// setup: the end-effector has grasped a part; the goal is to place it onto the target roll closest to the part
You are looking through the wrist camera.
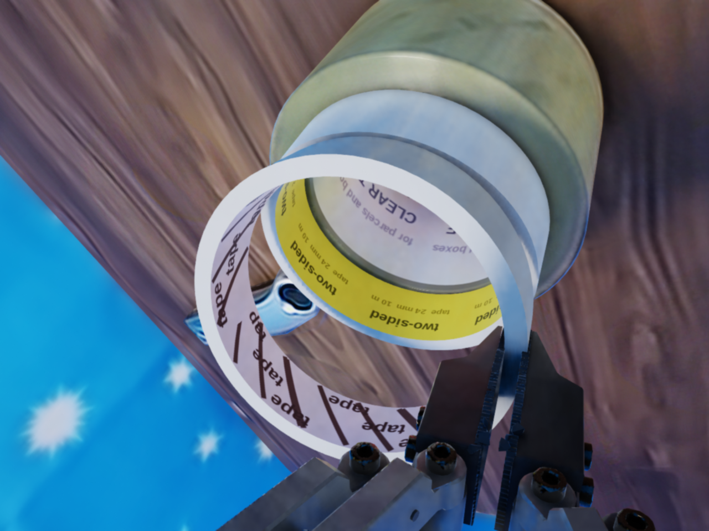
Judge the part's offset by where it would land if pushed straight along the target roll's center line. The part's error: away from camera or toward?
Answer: Toward the camera.
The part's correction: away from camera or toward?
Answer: Away from the camera.
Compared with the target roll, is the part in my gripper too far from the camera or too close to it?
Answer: It's too close to the camera.
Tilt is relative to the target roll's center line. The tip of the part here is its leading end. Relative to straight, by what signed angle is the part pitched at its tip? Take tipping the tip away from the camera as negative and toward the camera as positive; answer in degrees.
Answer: -20°
